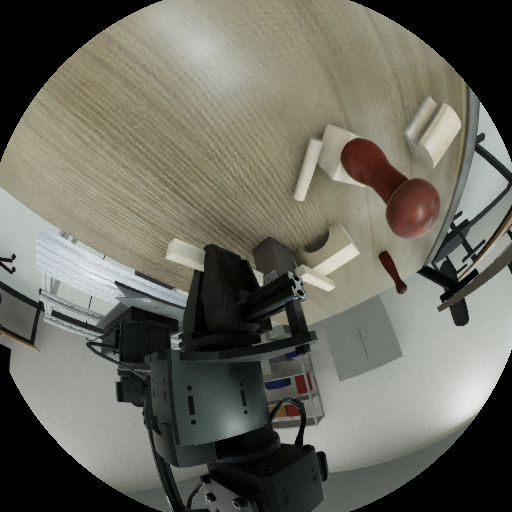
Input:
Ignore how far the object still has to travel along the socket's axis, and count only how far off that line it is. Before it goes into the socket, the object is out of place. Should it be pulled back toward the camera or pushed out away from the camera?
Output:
Pushed out

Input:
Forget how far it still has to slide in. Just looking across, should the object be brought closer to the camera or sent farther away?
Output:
farther away

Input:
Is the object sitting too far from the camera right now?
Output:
No

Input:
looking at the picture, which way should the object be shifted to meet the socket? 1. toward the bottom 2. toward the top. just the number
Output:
2

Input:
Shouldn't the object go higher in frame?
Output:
Yes

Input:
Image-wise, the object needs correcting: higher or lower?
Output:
Higher

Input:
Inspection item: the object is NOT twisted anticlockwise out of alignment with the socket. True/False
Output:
True

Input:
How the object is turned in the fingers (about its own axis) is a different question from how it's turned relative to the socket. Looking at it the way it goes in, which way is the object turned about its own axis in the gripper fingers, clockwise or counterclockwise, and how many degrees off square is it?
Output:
14.4° clockwise

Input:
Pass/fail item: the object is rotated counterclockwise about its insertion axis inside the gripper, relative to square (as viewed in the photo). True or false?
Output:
False

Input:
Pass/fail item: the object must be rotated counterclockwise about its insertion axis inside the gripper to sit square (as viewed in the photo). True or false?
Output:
True
